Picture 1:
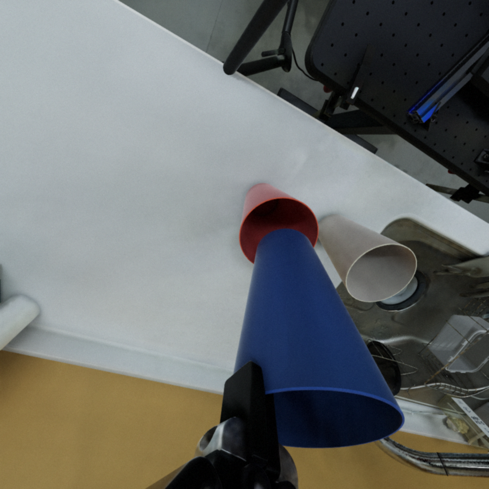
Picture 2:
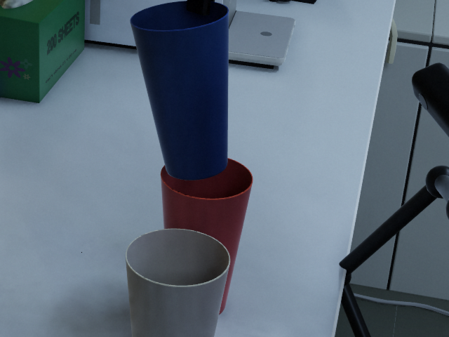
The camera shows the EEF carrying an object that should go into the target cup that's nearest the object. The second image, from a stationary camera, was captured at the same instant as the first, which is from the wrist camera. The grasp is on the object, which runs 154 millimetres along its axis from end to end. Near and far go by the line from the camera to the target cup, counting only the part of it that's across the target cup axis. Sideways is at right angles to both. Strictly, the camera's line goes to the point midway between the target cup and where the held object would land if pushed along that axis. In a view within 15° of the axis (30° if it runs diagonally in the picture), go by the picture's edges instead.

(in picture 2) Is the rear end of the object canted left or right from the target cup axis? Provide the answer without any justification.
Left

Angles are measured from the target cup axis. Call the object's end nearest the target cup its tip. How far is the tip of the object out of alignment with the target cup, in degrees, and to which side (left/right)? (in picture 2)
10 degrees, right

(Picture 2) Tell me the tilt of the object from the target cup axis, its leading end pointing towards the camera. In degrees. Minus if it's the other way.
4

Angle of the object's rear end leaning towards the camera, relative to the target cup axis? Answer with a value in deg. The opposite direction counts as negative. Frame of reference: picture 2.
-4

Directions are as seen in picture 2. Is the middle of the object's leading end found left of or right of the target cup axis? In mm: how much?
Left, 10 mm

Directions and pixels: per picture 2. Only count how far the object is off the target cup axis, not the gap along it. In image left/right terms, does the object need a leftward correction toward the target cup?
No

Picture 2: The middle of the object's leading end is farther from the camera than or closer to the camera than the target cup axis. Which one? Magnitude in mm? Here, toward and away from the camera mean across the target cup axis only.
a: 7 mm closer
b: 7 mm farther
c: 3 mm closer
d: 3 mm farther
a
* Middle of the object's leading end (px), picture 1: [283, 250]
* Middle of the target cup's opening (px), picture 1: [278, 236]
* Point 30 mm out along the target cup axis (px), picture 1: [284, 249]
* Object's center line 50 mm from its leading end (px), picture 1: [288, 283]
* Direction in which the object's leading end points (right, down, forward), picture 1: [0.06, -0.58, 0.81]
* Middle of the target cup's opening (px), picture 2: [206, 176]
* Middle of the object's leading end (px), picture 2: [197, 167]
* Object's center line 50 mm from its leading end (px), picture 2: [191, 120]
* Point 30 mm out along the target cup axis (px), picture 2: [209, 149]
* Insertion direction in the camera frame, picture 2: [-0.08, 0.88, 0.48]
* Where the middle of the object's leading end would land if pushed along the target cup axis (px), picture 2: [196, 178]
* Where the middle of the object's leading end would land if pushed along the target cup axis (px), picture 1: [281, 245]
